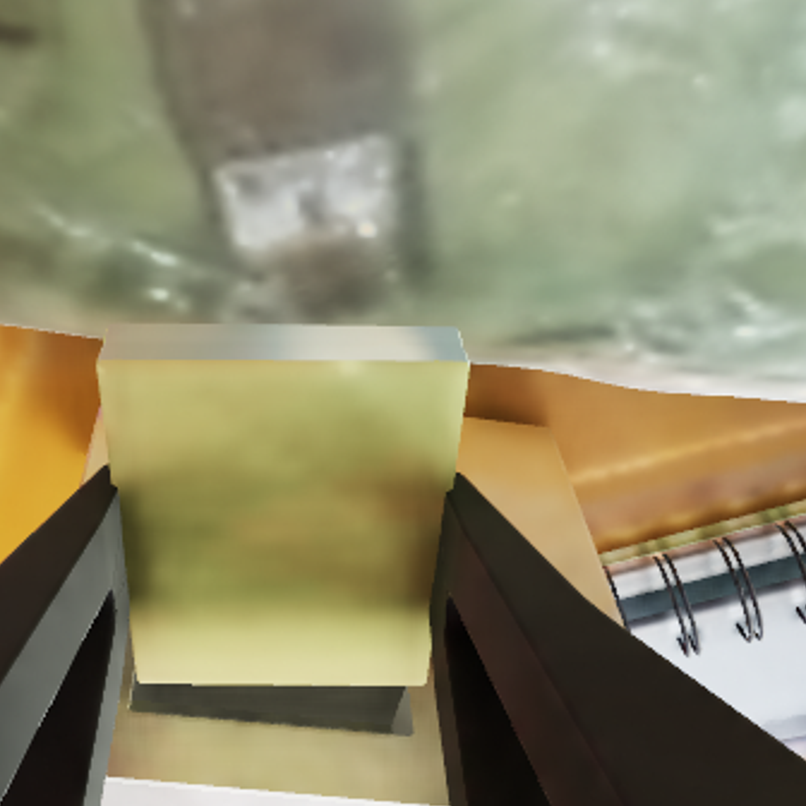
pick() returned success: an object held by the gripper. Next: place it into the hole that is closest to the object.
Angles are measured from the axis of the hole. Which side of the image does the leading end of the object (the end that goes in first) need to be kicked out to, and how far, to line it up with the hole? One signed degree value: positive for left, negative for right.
9°
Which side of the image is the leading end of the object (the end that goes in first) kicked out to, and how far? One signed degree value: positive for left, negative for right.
-9°
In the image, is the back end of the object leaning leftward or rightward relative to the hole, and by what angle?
Leftward, 9°
